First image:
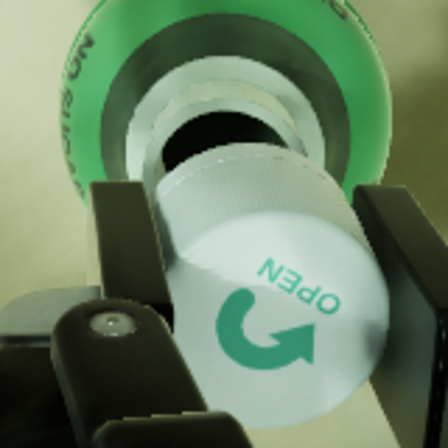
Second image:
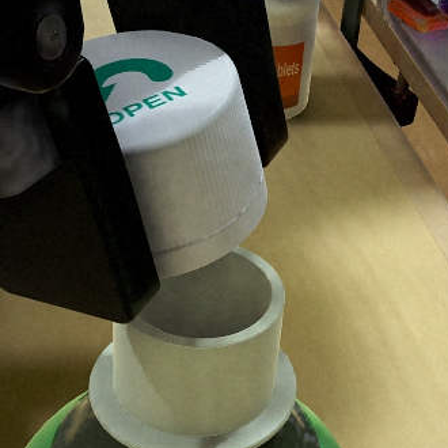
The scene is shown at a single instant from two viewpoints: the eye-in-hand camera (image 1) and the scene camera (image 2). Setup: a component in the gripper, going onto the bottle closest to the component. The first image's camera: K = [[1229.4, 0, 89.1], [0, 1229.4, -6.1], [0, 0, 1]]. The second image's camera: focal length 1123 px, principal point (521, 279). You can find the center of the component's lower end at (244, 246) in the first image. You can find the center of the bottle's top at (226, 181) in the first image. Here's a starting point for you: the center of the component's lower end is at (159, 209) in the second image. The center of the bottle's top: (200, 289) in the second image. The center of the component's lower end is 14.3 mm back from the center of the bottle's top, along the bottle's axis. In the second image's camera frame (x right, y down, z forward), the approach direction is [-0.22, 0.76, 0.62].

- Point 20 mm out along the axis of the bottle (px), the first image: (228, 213)
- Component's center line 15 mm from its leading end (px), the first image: (263, 301)
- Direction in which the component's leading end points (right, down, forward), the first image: [-0.04, -0.26, 0.96]
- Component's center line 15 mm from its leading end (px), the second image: (133, 122)
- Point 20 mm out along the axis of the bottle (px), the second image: (206, 183)
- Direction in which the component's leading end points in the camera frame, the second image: [0.01, 0.73, 0.69]
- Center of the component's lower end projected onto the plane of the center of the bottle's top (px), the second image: (157, 284)
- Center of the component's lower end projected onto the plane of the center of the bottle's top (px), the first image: (241, 221)
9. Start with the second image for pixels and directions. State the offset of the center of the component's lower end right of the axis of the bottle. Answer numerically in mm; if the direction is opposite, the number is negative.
-6
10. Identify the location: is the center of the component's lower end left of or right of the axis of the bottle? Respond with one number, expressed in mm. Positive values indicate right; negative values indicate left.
-6
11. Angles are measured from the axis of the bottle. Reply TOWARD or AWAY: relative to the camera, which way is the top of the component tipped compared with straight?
TOWARD
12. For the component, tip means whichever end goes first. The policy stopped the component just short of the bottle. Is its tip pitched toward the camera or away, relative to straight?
Its tip is pitched away from the camera.
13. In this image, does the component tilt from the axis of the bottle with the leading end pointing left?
No
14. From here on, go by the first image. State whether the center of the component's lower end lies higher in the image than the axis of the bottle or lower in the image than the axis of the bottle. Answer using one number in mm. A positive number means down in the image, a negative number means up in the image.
6
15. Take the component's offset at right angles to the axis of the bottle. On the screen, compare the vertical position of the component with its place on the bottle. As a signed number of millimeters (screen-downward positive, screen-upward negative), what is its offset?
+6 mm
